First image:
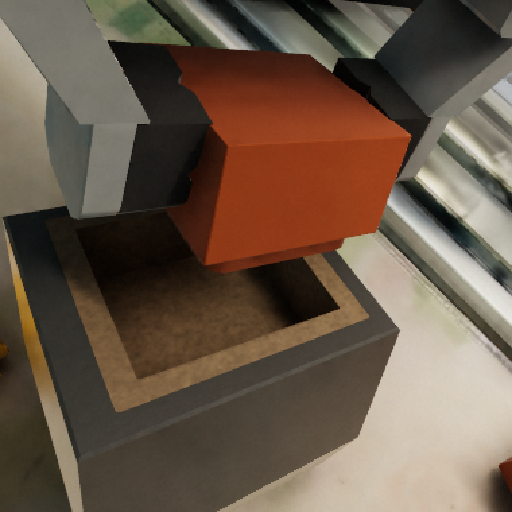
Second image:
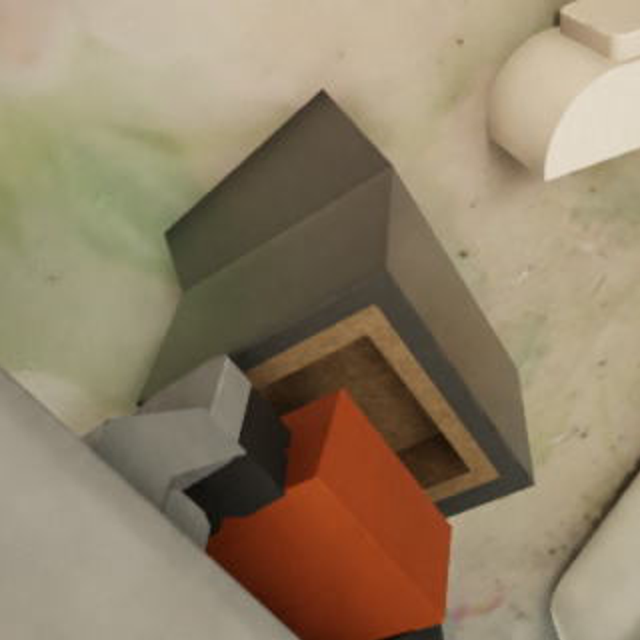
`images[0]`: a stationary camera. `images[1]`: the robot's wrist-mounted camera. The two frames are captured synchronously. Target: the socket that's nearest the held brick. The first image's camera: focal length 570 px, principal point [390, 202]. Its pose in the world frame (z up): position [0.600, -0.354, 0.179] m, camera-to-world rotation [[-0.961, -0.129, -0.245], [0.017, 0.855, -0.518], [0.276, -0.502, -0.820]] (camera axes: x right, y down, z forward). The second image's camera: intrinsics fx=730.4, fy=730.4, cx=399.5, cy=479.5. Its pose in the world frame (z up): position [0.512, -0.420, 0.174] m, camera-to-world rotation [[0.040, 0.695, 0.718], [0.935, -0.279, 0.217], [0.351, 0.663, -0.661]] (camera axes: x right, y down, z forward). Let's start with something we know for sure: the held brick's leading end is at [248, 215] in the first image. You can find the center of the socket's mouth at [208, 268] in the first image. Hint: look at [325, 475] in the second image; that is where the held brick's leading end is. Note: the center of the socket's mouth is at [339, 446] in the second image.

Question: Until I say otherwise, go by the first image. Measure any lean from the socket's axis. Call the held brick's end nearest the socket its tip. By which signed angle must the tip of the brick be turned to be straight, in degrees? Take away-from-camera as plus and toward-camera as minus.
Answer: +4.8°

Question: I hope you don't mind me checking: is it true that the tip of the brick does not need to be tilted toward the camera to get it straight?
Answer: Yes

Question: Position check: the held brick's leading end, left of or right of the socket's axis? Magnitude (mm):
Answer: 5.8 mm right

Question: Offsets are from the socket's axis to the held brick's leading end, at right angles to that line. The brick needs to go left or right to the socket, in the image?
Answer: Left

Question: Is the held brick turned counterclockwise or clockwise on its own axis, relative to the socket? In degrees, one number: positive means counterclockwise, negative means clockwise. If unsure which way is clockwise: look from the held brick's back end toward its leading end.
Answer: 1.2

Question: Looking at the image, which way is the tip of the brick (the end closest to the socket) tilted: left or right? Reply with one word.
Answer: left

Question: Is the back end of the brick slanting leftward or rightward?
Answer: It slants rightward.

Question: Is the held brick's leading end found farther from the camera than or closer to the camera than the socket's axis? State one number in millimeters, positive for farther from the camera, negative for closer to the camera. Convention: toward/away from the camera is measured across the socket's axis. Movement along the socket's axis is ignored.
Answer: 0.5
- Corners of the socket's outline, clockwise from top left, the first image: [74, 229], [255, 194], [340, 308], [137, 380]
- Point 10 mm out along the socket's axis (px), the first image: [212, 228]
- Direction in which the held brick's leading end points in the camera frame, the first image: [-0.31, 0.82, 0.48]
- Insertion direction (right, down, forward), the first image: [-0.25, 0.78, 0.57]
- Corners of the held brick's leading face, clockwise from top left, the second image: [215, 449], [344, 386], [434, 501], [310, 548]
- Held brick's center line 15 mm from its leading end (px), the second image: [307, 541]
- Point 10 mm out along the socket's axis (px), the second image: [334, 485]
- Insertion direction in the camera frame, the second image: [0.02, -0.72, 0.69]
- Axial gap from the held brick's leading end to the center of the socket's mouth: 13.3 mm
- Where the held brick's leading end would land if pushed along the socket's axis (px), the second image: [332, 422]
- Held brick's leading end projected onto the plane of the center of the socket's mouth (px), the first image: [240, 269]
